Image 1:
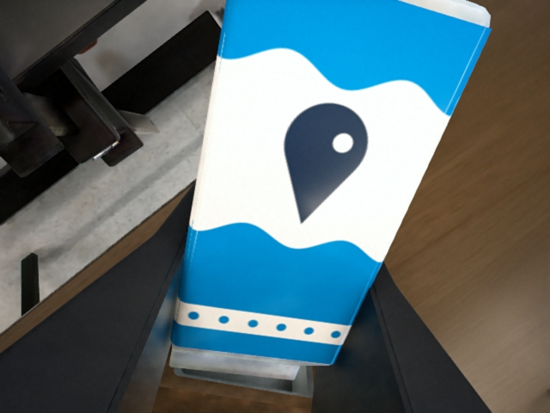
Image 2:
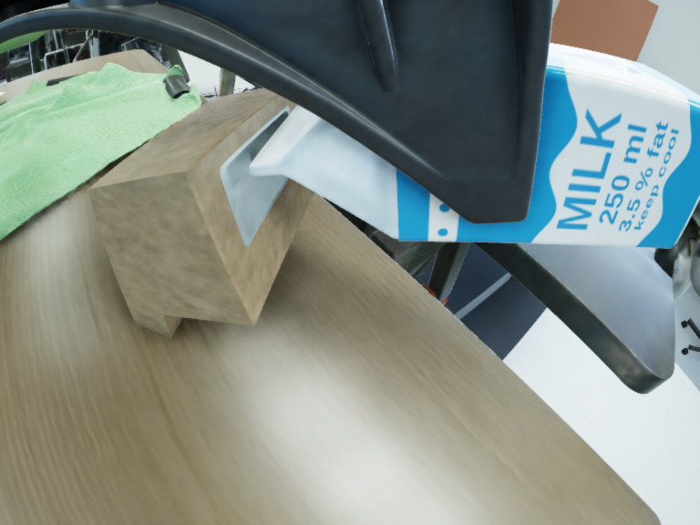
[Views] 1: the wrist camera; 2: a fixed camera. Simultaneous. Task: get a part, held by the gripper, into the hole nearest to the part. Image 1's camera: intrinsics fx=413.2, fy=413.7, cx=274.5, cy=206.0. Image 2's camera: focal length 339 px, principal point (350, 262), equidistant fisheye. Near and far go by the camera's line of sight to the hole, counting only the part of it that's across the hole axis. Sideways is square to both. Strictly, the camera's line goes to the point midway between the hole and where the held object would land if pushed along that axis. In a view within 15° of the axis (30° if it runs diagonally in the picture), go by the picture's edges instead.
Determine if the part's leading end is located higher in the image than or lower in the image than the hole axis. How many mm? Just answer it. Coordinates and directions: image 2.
7.6 mm higher

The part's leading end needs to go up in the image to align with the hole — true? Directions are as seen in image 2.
No

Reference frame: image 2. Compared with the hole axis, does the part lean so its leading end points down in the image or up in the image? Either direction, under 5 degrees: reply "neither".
neither

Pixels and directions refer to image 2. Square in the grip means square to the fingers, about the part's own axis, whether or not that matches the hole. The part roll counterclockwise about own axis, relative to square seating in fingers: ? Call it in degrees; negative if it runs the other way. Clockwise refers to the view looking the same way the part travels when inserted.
5

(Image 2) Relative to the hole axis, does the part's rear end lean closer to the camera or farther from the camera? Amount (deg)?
1 degree farther

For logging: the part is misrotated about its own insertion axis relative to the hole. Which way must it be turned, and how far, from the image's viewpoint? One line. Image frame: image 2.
clockwise 4 degrees

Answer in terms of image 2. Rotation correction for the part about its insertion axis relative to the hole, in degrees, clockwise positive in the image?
+4
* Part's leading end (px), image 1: (233, 371)
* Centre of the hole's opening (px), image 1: (247, 360)
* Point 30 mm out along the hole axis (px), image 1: (271, 289)
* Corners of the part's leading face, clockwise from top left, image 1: (170, 361), (292, 373), (293, 382), (169, 370)
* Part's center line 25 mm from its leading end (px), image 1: (251, 310)
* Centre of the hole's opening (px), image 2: (269, 164)
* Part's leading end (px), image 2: (275, 134)
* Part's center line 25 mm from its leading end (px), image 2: (375, 126)
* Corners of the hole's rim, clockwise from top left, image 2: (223, 169), (286, 108), (298, 161), (248, 240)
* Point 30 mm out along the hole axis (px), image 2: (390, 157)
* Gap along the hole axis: 1.6 mm
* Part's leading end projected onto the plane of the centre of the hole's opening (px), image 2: (269, 134)
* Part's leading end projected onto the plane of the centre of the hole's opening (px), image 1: (232, 375)
